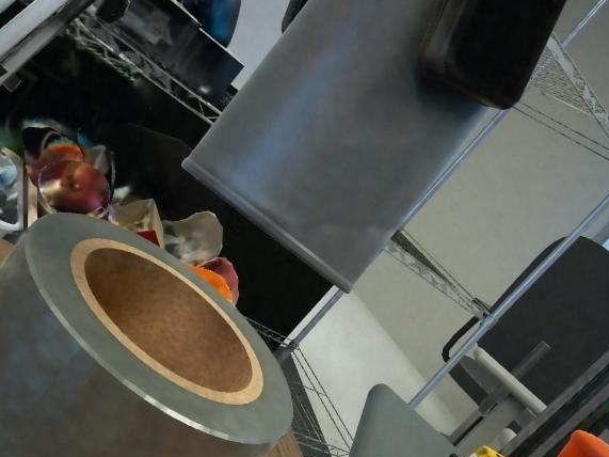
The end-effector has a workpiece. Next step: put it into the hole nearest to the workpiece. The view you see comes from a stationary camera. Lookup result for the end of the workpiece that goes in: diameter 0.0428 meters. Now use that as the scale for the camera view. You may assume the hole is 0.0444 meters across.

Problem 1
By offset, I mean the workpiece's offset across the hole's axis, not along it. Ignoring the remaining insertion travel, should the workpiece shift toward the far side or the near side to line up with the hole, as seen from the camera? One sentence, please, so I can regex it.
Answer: It should shift toward the far side.
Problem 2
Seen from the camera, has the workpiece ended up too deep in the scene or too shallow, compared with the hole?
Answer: Too shallow
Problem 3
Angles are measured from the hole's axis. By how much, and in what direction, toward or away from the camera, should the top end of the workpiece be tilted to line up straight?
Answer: 11° toward the camera
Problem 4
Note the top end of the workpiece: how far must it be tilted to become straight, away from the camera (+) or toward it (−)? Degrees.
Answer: -11°
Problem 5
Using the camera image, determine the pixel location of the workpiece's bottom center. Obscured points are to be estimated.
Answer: (264, 231)
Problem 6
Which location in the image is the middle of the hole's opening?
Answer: (173, 316)
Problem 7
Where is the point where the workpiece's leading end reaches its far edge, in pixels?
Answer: (265, 230)
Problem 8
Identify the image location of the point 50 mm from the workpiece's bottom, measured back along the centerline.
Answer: (414, 36)
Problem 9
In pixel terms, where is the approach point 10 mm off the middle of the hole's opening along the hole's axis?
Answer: (201, 282)
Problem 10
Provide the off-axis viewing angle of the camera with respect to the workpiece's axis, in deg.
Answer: 89°
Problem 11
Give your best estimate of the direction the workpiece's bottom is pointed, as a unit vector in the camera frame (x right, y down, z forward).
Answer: [-0.61, 0.79, 0.02]
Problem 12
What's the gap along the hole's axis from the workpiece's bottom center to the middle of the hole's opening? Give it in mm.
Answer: 28 mm
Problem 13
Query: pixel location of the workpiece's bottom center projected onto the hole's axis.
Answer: (255, 219)
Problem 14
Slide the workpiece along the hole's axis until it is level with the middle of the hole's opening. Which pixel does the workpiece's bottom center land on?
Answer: (180, 329)
